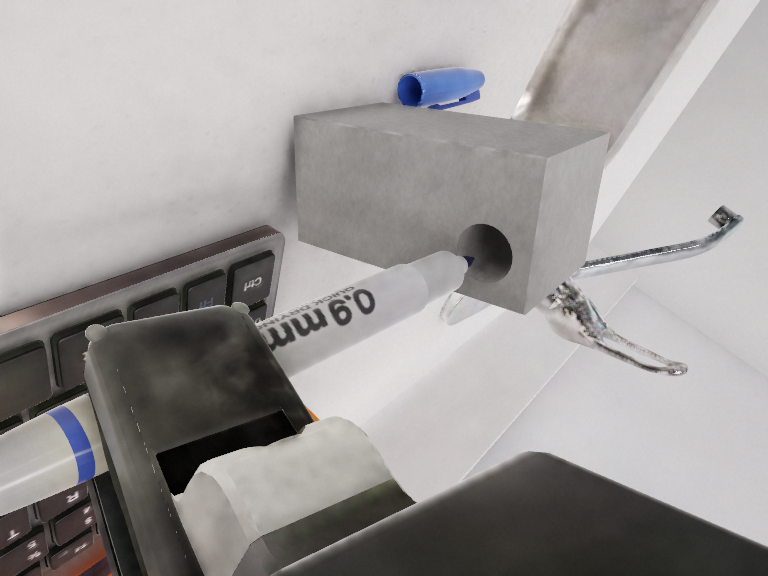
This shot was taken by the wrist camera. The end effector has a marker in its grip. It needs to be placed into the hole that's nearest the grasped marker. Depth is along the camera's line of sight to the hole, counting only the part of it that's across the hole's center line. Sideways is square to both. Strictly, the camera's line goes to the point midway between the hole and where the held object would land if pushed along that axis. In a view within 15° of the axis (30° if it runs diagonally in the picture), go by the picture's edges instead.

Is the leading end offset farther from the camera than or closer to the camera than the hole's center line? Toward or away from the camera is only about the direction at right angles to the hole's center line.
Closer

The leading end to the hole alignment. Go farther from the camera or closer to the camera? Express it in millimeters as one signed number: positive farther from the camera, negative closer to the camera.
1.8

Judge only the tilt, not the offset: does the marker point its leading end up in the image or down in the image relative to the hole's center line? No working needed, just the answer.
Down

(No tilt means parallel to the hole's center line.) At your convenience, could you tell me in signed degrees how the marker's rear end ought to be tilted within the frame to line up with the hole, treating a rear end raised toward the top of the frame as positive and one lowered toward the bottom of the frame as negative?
-3°

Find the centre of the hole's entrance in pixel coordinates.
(483, 253)

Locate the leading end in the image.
(473, 258)

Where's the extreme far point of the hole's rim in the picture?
(461, 266)

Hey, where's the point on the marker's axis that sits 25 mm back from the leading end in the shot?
(419, 283)

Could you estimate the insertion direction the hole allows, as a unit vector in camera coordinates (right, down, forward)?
[0.60, -0.33, 0.73]

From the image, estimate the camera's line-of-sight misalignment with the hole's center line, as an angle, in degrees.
33

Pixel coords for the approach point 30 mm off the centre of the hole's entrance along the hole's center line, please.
(423, 289)

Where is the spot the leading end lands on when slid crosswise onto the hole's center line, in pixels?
(469, 262)

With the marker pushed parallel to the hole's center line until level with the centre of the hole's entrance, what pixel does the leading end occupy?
(488, 249)
